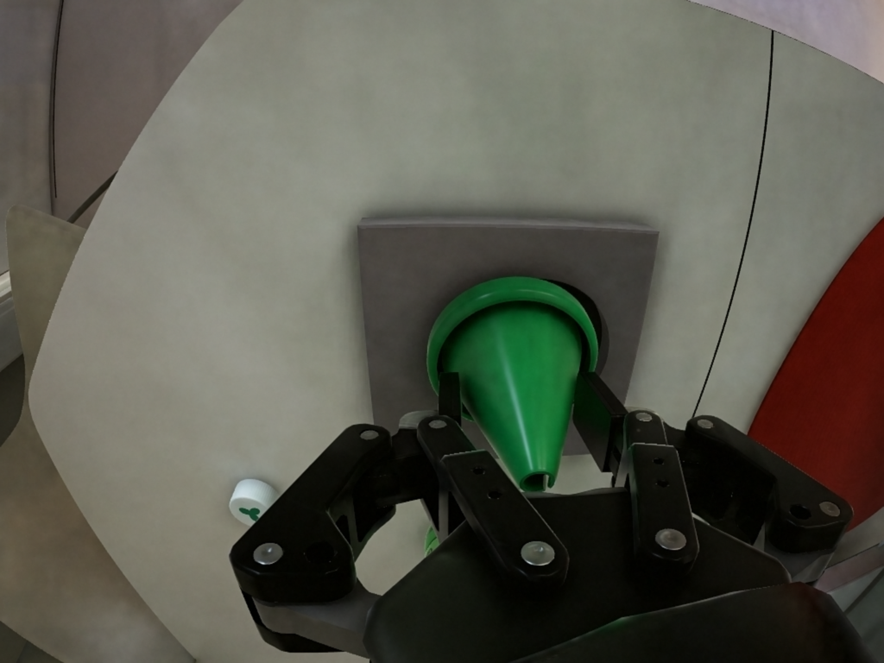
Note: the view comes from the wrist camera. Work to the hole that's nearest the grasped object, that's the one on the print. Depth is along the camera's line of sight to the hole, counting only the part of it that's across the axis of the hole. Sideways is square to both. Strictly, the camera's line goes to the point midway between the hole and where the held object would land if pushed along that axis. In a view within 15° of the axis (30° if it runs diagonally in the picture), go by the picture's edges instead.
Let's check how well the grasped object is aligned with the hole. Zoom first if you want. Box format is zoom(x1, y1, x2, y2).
zoom(350, 200, 710, 560)
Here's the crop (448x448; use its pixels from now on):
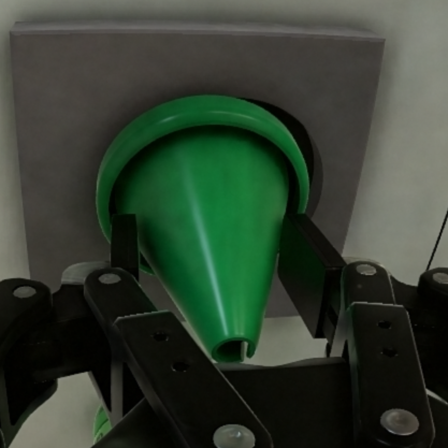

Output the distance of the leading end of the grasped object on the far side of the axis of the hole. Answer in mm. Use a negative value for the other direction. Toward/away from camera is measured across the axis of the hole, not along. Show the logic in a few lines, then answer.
Leading end at [201, 188], hole at [227, 192]
Gap along the axis ≈ 6.6 mm
Pushed straight in, it lands at [198, 179]
Its miss has a component of 22.2 px towards the camera
Scale that way ≈ 2.46 px/mm
Offset = 22.2 / 2.46 = 9.0 mm
So: -9.0

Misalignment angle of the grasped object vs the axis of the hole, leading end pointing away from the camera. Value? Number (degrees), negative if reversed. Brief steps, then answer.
Leading end at [201, 188]
50 mm back along its center line: [223, 297]
If it were straight, that would be at [228, 283]
The difference has a component of 12.9 px away from the camera
At about 2.81 px/mm, that's 12.9 / 2.81 = 4.6 mm
Its tail end leans asin(4.6 / 50) = 5° that way, so its leading end points towards the camera
So: -5

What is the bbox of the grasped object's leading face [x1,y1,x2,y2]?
[96, 94, 302, 264]

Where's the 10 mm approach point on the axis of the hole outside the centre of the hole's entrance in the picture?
[232, 207]

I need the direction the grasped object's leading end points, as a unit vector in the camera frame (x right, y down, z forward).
[0.00, -0.55, 0.84]
